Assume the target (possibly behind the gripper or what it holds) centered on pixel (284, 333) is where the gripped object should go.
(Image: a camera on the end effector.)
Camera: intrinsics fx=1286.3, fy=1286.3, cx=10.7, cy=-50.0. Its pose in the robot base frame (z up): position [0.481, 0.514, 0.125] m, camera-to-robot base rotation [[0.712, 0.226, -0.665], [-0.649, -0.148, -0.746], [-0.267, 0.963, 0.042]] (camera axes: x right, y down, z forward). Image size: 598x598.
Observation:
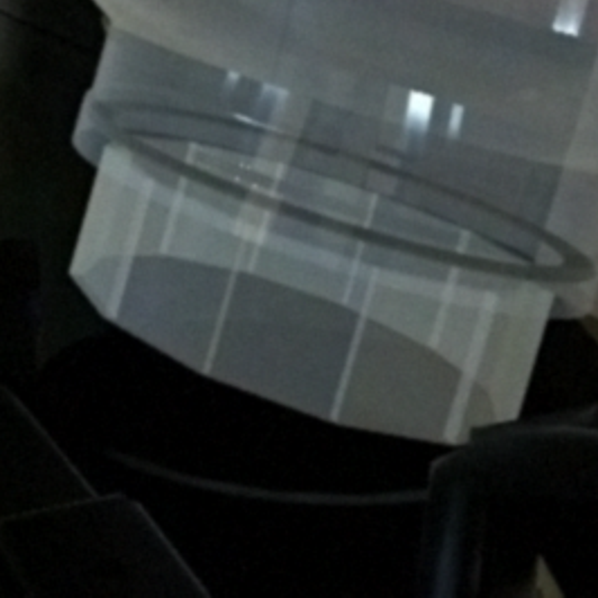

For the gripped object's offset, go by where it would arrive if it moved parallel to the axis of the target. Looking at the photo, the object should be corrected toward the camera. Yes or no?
Yes
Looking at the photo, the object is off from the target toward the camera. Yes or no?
No
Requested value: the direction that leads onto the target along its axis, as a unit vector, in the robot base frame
[0.00, 0.00, -1.00]
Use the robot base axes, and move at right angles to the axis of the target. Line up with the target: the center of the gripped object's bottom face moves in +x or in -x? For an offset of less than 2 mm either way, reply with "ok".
ok
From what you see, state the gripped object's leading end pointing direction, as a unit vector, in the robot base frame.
[-0.19, 0.15, -0.97]
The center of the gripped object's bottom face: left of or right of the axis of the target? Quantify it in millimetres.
right, 1.0 mm
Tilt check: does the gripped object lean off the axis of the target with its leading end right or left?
left
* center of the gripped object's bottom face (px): (276, 394)
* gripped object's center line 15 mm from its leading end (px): (272, 526)
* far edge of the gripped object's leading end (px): (293, 322)
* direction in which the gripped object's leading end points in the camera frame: [0.02, -1.00, -0.02]
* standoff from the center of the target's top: 7.5 mm
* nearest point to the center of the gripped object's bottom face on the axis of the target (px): (265, 398)
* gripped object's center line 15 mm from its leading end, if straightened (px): (239, 520)
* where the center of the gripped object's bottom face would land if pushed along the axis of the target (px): (294, 330)
